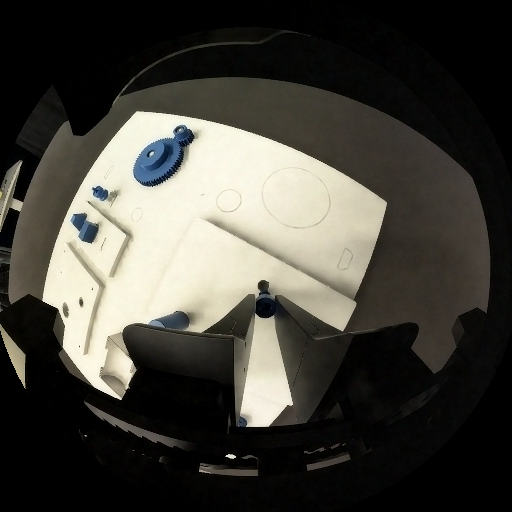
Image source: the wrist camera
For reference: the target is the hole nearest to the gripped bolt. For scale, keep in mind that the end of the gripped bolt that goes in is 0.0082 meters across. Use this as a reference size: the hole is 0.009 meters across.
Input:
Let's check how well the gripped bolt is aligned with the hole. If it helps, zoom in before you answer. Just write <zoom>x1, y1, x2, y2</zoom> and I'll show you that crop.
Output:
<zoom>210, 250, 310, 350</zoom>
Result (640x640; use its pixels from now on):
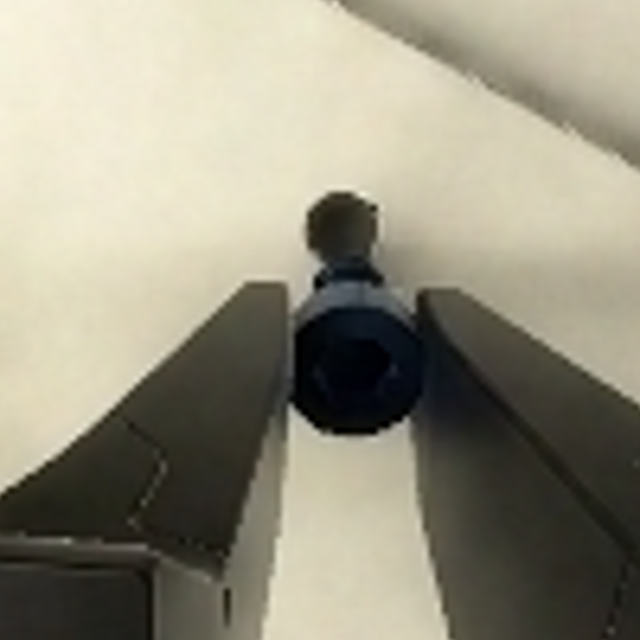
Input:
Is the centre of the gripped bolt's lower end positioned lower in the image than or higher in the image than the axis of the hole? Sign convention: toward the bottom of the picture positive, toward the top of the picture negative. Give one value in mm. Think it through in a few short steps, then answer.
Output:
Leading end at (348, 289), hole at (343, 229)
Gap along the axis ≈ 5.2 mm
Pushed straight in, it lands at (347, 286)
Its miss has a component of 56.8 px toward the bottom of the picture
Scale that way ≈ 8.62 px/mm
Offset = 56.8 / 8.62 = 6.6 mm
Answer: 6.6
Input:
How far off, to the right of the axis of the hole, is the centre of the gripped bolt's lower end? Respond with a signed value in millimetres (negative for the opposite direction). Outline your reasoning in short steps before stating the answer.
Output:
Leading end at (348, 289), hole at (343, 229)
Gap along the axis ≈ 5.2 mm
Pushed straight in, it lands at (347, 286)
Its miss has a component of 4.0 px to the right
Scale that way ≈ 8.68 px/mm
Offset = 4.0 / 8.68 = 0.5 mm
Answer: 0.5
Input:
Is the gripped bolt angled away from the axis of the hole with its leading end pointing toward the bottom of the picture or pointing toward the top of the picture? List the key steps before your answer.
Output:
Leading end at (348, 289)
20 mm back along its center line: (352, 344)
If it were straight, that would be at (350, 306)
The difference has a component of 38.6 px toward the bottom of the picture
At about 10.46 px/mm, that's 38.6 / 10.46 = 3.7 mm
Its back end leans asin(3.7 / 20) = 11° that way, so its leading end points toward the top of the picture
Answer: Up
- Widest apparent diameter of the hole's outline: 78 px
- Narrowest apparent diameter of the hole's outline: 76 px
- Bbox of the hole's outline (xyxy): [304, 190, 382, 268]
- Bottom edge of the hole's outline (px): (343, 268)
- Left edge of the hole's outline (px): (304, 229)
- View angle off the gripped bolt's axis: 15°
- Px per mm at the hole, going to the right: 8.7
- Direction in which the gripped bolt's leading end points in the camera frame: [0.02, -0.05, 1.00]
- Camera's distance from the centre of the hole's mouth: 13.6 cm
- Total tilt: 11°
